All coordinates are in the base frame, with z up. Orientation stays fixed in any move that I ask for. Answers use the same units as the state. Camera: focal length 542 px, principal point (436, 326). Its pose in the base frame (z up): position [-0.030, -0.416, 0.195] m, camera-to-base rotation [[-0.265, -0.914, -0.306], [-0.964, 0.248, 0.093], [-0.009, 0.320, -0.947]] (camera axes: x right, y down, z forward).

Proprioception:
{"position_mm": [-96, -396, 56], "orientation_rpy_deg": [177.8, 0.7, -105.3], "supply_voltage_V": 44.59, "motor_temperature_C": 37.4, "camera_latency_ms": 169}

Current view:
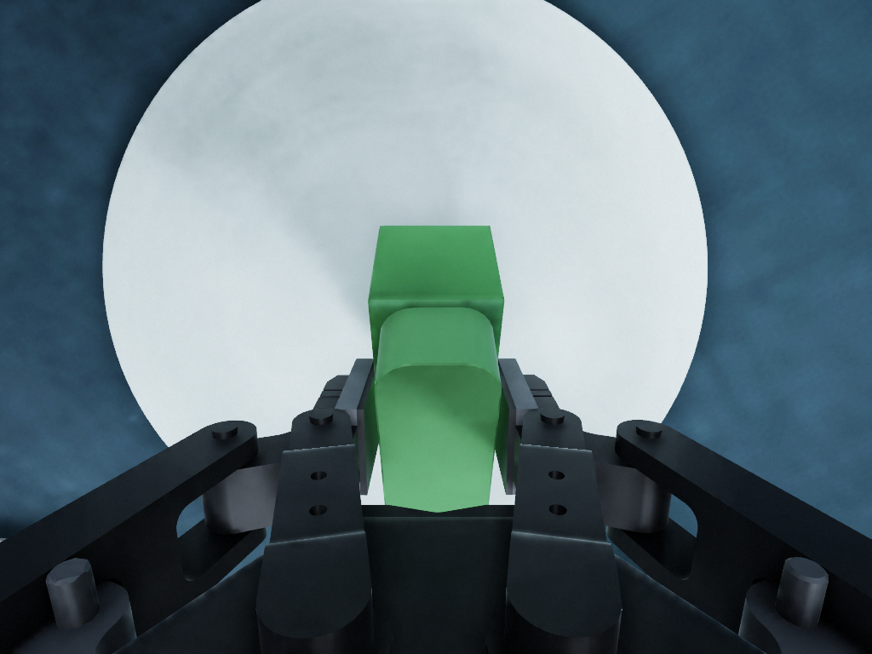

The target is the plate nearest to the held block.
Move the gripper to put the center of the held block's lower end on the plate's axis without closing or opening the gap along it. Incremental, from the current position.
[0, 12, 0]
